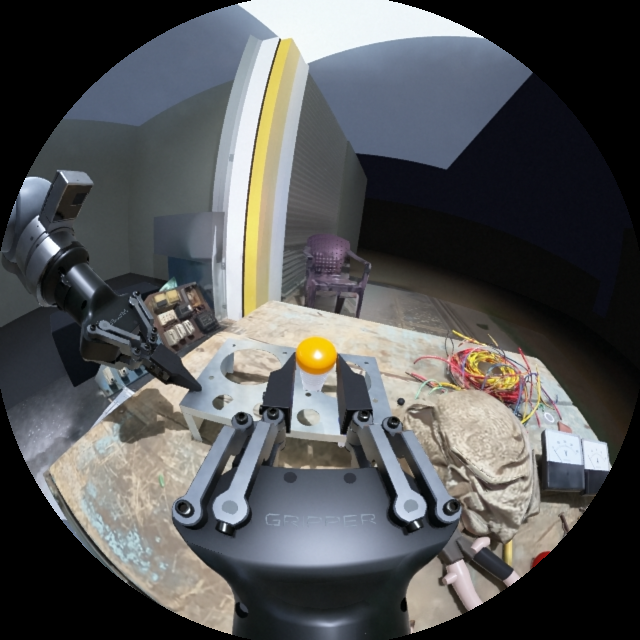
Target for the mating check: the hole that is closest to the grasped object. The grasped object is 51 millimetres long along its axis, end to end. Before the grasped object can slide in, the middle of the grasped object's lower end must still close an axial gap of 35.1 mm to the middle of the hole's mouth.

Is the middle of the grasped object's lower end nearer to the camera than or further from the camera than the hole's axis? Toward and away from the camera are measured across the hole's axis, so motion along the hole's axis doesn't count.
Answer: further
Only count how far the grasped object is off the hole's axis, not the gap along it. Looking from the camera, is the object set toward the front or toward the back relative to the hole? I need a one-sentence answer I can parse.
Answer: It is set toward the back.
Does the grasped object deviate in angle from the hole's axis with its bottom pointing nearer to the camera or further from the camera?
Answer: further
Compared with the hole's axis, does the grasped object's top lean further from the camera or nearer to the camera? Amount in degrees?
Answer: nearer, 20 degrees
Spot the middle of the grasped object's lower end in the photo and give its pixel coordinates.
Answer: (312, 386)
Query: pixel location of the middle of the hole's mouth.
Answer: (308, 417)
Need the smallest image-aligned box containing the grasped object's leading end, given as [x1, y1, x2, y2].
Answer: [303, 379, 320, 392]
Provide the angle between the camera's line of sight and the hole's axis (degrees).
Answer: 41 degrees
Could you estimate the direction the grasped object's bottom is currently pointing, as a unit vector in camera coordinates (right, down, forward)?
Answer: [-0.09, 0.71, 0.70]
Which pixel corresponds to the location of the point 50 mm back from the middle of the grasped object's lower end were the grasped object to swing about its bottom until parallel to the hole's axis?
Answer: (319, 332)
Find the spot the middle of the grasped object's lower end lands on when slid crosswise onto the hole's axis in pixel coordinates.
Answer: (312, 389)
